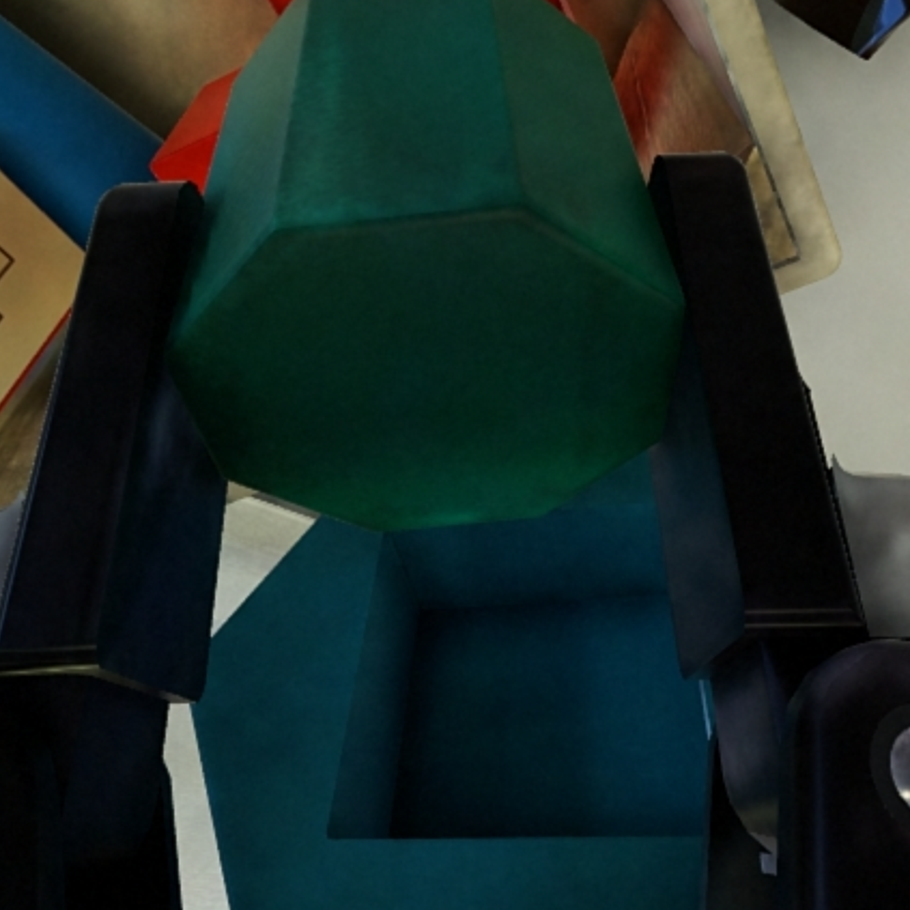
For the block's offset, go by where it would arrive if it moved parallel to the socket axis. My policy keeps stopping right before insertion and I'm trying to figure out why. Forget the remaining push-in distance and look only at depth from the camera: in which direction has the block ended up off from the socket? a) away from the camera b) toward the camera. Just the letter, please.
a
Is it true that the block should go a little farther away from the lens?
No
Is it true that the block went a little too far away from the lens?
Yes
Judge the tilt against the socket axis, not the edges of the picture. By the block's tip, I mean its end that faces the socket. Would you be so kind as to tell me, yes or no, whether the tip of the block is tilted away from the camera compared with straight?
Yes
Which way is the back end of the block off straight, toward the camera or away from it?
Toward the camera, by 12°.
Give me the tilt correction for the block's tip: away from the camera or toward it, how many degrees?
Toward the camera, 12°
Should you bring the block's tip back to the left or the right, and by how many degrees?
The right, 4°
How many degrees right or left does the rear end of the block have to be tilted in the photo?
4° left.
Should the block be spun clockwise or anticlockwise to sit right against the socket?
clockwise
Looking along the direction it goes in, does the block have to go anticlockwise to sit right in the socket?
No
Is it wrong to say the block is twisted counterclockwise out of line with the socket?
No
